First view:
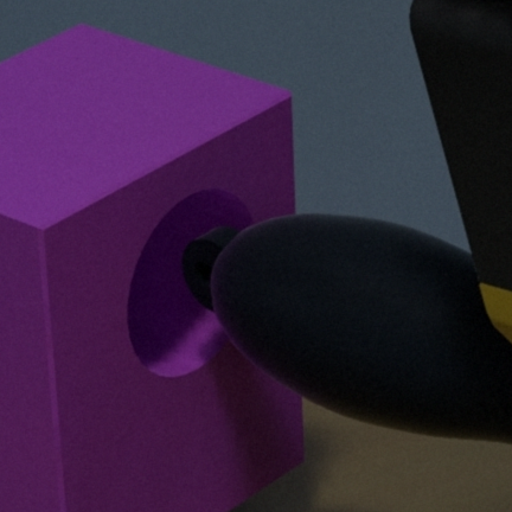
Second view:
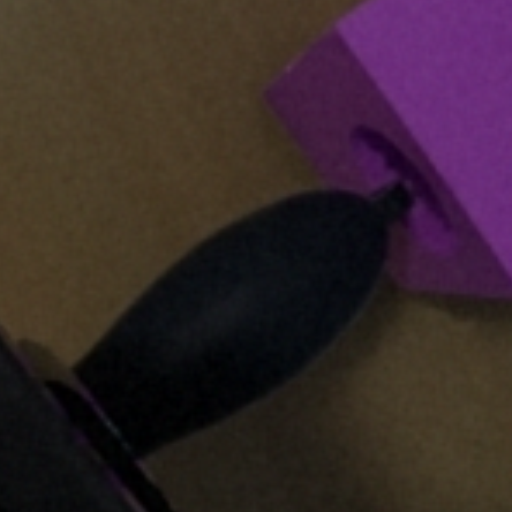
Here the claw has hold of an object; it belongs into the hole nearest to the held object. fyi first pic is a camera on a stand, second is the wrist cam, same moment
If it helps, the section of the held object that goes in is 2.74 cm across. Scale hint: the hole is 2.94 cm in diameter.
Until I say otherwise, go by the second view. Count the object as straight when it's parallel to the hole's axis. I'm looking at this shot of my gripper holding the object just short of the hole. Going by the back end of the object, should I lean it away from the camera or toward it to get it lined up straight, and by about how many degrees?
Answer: Away from the camera, 3°

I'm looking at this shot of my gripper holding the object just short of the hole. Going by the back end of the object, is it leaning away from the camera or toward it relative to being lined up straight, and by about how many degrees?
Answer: Toward the camera, 3°

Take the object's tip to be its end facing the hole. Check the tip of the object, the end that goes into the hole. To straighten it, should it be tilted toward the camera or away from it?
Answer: Toward the camera

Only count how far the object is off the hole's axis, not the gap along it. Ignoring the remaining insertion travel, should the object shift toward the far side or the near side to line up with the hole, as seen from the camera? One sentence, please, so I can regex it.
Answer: It should shift toward the far side.

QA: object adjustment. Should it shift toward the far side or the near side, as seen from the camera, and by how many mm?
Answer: Far side, 4.4 mm

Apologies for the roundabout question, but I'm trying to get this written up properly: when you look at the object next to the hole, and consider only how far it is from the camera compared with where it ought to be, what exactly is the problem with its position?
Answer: It's too close to the camera
